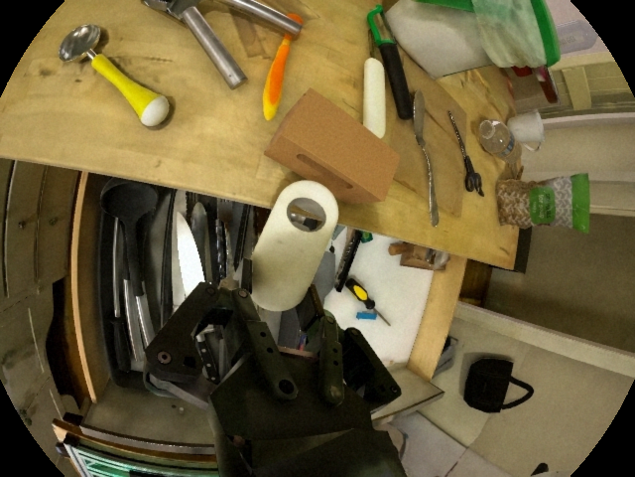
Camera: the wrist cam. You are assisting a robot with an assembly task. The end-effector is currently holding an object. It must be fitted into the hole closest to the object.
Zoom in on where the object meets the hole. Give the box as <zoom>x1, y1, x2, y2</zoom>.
<zoom>200, 110, 420, 330</zoom>
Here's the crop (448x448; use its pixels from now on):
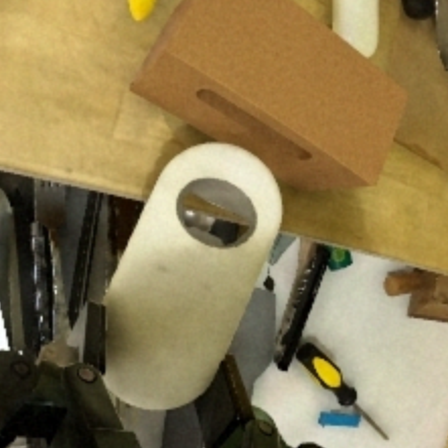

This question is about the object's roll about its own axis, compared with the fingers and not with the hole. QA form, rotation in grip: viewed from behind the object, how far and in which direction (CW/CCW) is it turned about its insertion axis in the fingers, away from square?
13.4° CCW

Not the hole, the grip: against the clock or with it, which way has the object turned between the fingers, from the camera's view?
against

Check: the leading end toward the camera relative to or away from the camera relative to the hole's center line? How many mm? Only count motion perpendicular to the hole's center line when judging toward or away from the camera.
Unclear from this view: probably between 7.0 mm toward and 3.0 mm away. I'd look again from closer, or from another side.

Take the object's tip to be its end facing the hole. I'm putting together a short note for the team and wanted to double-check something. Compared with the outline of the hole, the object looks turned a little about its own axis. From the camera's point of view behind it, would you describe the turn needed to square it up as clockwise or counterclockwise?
Clockwise

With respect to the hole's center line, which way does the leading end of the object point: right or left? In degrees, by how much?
left, 0.1°

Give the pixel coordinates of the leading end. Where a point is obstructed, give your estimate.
(244, 150)

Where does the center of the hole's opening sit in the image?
(255, 126)

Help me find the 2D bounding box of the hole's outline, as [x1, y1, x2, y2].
[196, 89, 311, 159]

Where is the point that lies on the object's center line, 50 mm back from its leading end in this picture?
(190, 269)

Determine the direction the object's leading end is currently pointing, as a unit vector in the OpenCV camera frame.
[0.40, -0.91, 0.11]

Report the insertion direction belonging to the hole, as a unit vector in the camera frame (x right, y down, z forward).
[0.40, -0.91, 0.10]

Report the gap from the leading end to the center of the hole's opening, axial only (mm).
12.0 mm

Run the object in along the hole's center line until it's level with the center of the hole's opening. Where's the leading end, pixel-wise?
(256, 124)

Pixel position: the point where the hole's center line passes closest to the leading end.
(243, 151)

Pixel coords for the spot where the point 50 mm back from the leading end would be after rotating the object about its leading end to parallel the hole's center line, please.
(190, 269)
